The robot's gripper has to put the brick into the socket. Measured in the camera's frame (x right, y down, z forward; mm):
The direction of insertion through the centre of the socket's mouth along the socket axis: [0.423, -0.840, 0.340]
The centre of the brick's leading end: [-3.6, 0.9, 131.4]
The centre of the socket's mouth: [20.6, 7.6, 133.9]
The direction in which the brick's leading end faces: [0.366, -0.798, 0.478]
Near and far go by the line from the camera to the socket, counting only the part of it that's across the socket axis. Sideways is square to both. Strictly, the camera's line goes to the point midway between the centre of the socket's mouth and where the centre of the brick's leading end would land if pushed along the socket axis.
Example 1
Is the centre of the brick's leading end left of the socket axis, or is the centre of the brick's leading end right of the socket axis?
Left

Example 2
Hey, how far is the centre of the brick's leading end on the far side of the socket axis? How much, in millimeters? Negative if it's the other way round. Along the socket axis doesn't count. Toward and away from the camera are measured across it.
-3

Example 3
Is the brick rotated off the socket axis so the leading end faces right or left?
Left

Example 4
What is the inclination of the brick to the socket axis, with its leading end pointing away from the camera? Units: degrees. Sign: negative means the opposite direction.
9
